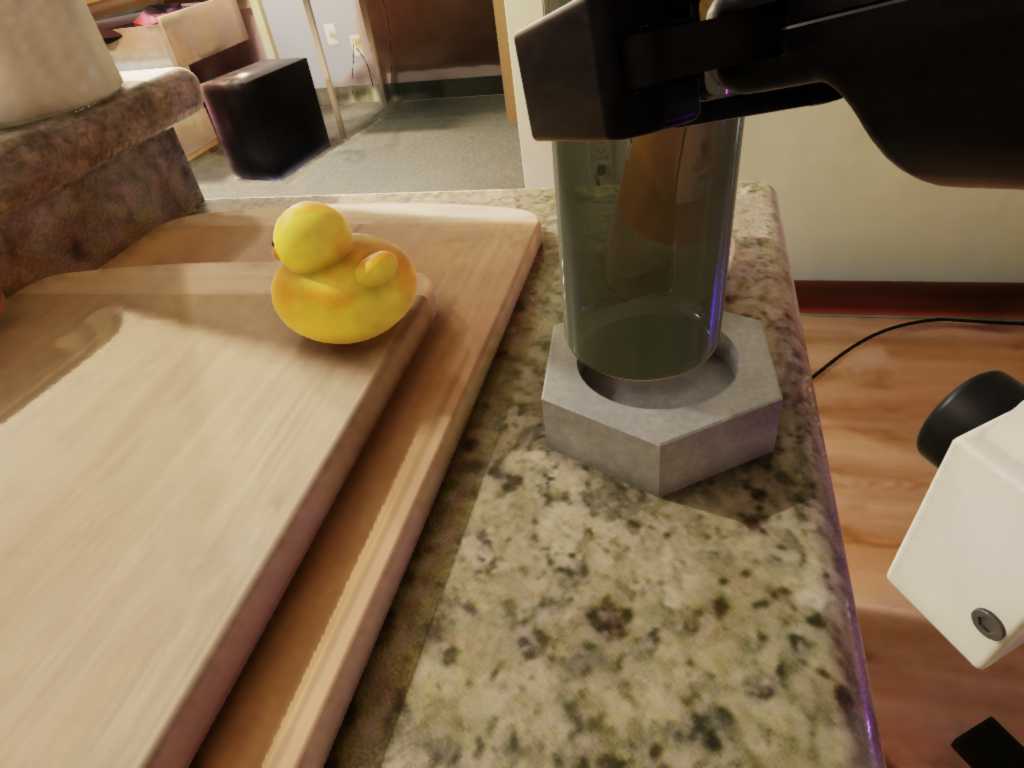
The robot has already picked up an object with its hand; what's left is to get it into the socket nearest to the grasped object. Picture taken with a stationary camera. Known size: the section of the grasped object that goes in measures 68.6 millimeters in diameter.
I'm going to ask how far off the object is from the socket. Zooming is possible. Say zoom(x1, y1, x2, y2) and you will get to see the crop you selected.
zoom(450, 100, 860, 510)
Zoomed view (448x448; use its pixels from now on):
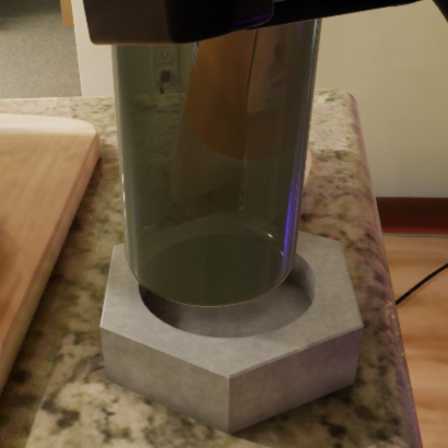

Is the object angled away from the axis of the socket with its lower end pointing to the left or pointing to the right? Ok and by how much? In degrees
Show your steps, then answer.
Lower end at (208, 263)
50 mm back along its center line: (210, 154)
If it were straight, that would be at (208, 154)
The difference has a component of 2.2 px to the right
At about 2.73 px/mm, that's 2.2 / 2.73 = 0.8 mm
Its upper end leans asin(0.8 / 50) = 1° that way, so its lower end points to the left
Answer: Left, 1°

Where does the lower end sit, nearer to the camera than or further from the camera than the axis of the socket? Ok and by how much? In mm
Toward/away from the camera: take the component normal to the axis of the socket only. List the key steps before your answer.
Lower end at (208, 263), socket at (225, 281)
Gap along the axis ≈ 3.7 mm
Pushed straight in, it lands at (208, 270)
Its miss has a component of 10.3 px further from the camera
Scale that way ≈ 1.42 px/mm
Offset = 10.3 / 1.42 = 7.3 mm
Answer: Further, 7.3 mm

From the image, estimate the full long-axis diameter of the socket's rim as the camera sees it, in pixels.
178 px

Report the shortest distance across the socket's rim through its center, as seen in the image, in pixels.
104 px

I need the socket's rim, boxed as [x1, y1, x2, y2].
[139, 233, 316, 338]

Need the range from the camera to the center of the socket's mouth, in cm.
30.0 cm

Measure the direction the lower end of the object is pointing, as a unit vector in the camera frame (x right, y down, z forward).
[0.11, 0.78, 0.62]

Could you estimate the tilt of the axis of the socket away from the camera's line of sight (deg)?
54°
